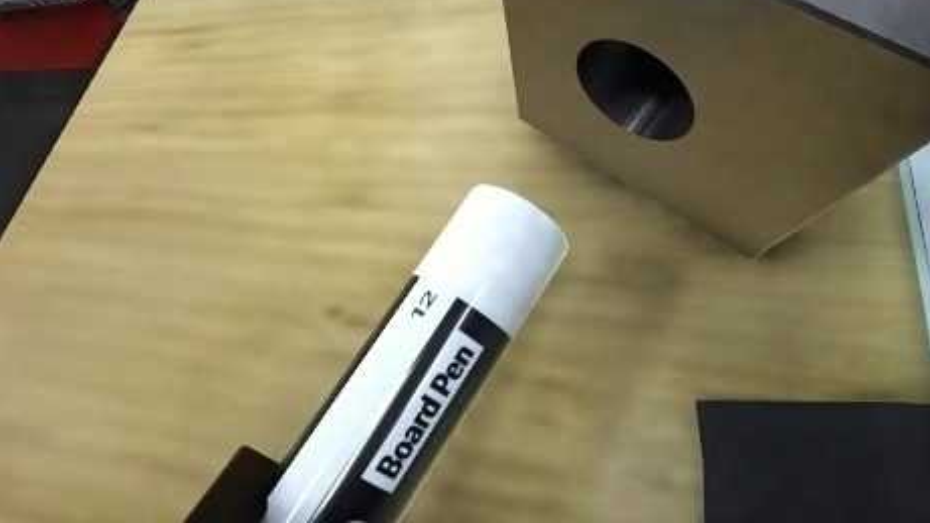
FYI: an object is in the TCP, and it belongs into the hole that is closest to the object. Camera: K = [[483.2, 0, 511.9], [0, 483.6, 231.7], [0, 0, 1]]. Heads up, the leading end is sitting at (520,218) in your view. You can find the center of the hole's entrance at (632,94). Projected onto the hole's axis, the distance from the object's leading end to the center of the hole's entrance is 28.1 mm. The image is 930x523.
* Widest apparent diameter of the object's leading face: 114 px
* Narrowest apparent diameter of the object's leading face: 38 px
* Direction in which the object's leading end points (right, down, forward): [0.53, -0.80, 0.30]
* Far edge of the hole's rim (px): (611,120)
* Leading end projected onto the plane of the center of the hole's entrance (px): (617,92)
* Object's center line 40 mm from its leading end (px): (368,449)

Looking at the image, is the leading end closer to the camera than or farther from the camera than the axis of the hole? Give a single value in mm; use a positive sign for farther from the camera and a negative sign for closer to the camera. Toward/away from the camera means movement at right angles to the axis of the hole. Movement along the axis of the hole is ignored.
+2.3

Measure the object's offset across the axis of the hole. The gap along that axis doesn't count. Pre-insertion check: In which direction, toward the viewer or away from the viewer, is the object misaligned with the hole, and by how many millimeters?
Away from the viewer, 2.3 mm
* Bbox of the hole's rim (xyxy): [576, 39, 694, 140]

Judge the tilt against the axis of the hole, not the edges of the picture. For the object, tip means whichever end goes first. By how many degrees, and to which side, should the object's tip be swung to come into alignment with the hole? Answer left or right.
4 degrees, right

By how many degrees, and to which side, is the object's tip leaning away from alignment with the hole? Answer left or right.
4 degrees, left
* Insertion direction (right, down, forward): [0.60, -0.78, 0.20]
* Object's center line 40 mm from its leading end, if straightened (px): (357,432)

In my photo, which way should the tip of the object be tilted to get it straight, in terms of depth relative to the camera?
Toward the camera

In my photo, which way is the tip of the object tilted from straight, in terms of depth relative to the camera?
Away from the camera
